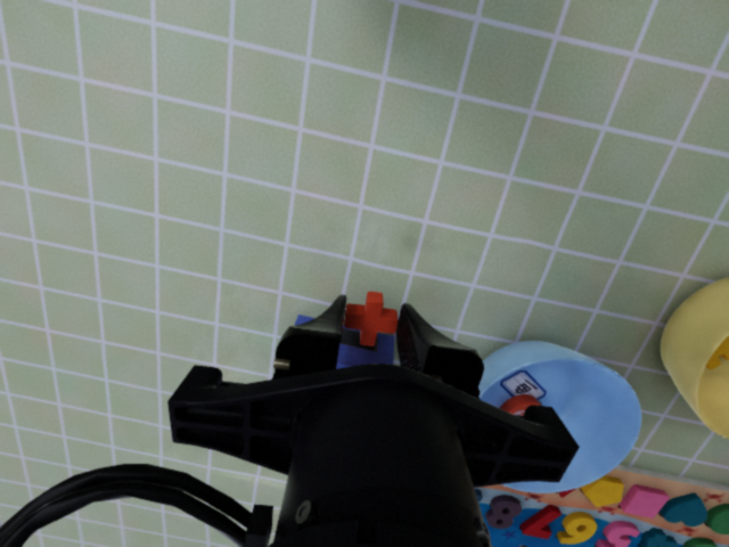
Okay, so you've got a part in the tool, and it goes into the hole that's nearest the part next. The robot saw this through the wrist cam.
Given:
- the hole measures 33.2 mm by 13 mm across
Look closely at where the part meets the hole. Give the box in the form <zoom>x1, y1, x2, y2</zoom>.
<zoom>290, 250, 440, 400</zoom>
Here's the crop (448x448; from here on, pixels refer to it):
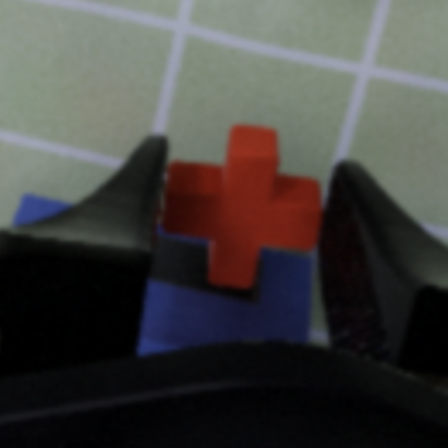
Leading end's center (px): (230, 270)
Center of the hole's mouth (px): (182, 263)
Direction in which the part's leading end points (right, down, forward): [-0.15, 0.89, 0.44]
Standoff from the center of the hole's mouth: 8 mm
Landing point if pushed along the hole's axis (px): (222, 295)
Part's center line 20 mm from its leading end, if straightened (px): (250, 204)
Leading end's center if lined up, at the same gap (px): (189, 238)
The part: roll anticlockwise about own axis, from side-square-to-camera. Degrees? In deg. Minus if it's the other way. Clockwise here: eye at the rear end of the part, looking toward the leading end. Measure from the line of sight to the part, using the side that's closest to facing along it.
+6.2
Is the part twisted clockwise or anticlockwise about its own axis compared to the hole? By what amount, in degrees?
Anticlockwise, 3.5°
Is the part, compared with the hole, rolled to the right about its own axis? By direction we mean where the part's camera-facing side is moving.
Yes
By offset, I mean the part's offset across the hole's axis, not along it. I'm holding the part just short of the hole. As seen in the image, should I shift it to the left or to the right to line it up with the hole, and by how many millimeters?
To the left, 10 mm
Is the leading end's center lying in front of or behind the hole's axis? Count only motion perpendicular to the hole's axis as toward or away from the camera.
In front
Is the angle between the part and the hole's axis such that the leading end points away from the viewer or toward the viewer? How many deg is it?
Toward, 9.0°
